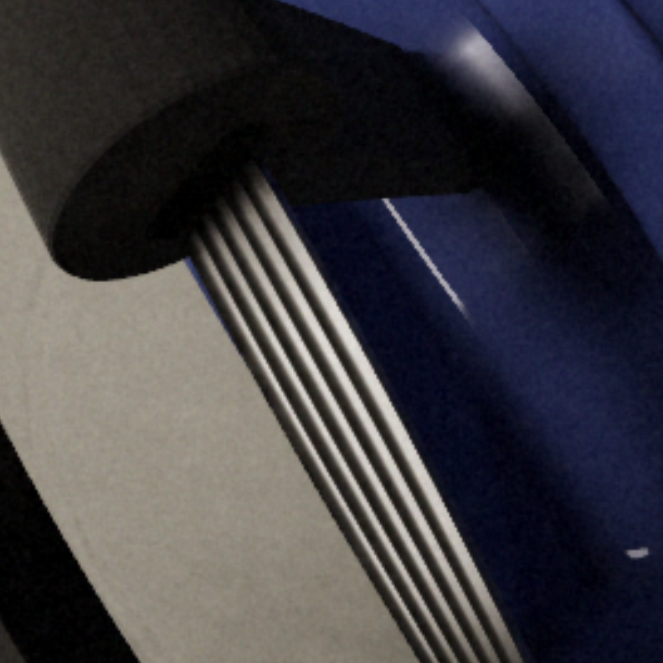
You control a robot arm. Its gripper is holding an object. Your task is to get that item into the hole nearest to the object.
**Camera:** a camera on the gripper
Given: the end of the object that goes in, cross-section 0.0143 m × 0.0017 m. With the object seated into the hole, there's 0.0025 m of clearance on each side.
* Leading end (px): [215, 196]
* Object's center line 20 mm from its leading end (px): [300, 347]
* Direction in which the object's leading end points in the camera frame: [-0.49, -0.86, 0.15]
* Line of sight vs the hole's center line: 64 degrees
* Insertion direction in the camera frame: [-0.53, -0.85, 0.00]
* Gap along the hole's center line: 2 mm
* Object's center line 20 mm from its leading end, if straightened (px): [311, 350]
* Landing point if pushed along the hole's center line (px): [208, 184]

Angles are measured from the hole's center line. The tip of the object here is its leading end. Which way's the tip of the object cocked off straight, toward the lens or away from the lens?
Away

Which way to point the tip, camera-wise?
Toward the camera.

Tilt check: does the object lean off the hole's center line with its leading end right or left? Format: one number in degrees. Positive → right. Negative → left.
2

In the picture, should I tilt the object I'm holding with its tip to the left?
Yes

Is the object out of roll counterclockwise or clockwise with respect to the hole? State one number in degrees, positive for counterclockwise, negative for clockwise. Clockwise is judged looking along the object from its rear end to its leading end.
1
